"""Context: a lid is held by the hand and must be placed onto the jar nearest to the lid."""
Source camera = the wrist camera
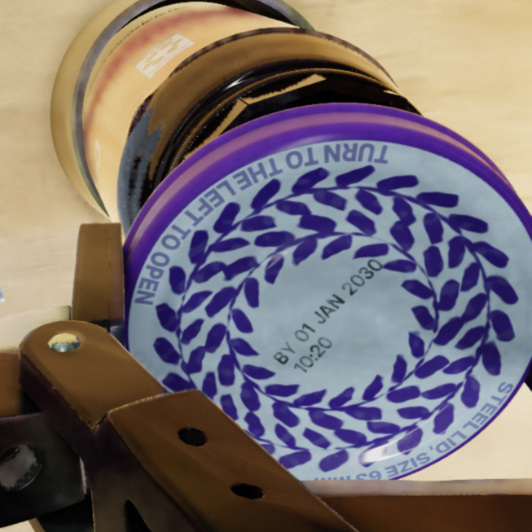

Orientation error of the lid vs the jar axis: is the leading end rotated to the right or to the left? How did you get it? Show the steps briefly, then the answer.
Leading end at [322, 298]
10 mm back along its center line: [334, 333]
If it were straight, that would be at [344, 322]
The difference has a component of 8.3 px to the left
At about 6.46 px/mm, that's 8.3 / 6.46 = 1.3 mm
Its tail end leans asin(1.3 / 10) = 7° that way, so its leading end points to the right
=> right

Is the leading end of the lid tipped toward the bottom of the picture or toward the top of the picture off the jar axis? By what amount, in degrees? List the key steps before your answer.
Leading end at [322, 298]
10 mm back along its center line: [334, 333]
If it were straight, that would be at [344, 322]
The difference has a component of 11.3 px toward the bottom of the picture
At about 6.25 px/mm, that's 11.3 / 6.25 = 1.8 mm
Its tail end leans asin(1.8 / 10) = 10° that way, so its leading end points toward the top of the picture
=> up, 10 degrees

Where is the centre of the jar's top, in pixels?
[322, 233]

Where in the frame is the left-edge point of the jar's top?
[170, 239]

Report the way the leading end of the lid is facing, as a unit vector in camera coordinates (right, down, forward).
[0.00, -0.44, 0.90]

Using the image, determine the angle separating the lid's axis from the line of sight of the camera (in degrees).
33 degrees

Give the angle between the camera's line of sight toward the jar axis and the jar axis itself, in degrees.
26 degrees

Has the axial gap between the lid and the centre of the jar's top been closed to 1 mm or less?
no

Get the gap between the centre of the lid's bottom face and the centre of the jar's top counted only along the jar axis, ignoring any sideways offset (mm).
34.6 mm

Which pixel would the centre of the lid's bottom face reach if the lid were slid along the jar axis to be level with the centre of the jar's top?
[262, 234]
